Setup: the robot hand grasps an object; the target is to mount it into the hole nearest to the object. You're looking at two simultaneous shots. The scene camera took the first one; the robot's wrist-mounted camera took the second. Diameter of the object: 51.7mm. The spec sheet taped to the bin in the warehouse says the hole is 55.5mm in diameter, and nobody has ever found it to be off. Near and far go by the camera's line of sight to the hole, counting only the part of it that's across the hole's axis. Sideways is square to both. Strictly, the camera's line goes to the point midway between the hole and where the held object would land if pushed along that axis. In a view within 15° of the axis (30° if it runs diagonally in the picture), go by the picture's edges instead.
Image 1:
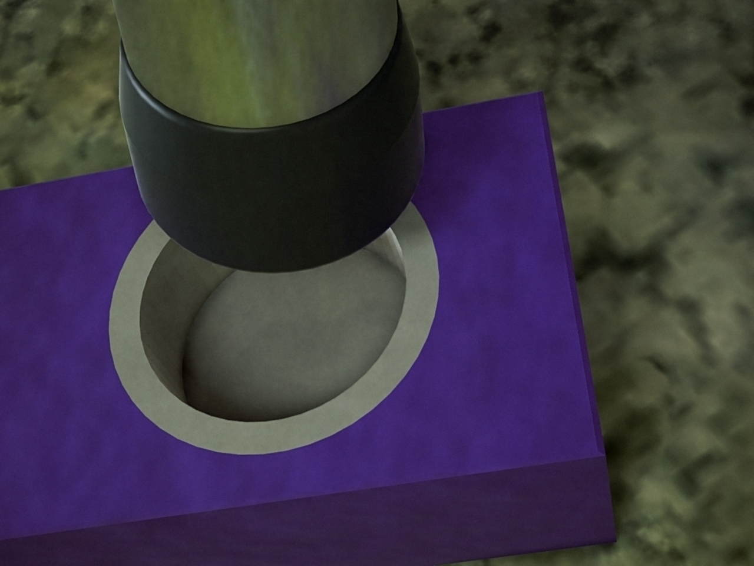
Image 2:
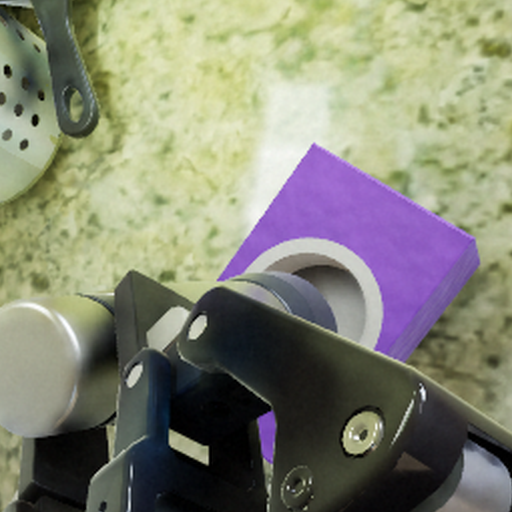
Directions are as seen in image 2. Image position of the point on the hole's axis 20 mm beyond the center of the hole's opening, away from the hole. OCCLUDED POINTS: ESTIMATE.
[288, 307]
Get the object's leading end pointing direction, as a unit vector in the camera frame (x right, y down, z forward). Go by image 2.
[0.50, -0.05, 0.86]
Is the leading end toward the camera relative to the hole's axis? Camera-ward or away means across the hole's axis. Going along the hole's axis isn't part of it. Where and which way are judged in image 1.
no
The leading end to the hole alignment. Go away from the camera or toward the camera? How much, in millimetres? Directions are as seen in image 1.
toward, 2.9 mm
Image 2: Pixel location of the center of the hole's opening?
[302, 315]
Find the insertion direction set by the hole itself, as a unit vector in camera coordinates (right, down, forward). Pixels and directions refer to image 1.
[0.20, 0.49, 0.85]
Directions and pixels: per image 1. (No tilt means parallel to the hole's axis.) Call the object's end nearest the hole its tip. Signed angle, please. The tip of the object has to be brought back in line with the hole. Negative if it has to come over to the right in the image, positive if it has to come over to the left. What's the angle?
-10°
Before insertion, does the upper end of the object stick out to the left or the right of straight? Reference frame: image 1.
right
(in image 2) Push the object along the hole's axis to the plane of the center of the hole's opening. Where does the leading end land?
[299, 347]
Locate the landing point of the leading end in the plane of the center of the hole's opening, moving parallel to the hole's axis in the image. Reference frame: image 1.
[325, 251]
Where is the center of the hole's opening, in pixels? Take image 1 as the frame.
[270, 294]
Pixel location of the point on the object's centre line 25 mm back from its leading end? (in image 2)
[248, 341]
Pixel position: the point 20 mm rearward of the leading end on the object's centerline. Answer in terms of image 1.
[269, 82]
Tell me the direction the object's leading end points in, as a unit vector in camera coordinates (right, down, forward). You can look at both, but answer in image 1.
[0.03, 0.53, 0.85]
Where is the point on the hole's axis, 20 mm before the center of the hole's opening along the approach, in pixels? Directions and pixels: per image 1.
[240, 242]
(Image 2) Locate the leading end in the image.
[275, 338]
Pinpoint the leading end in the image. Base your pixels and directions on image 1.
[281, 156]
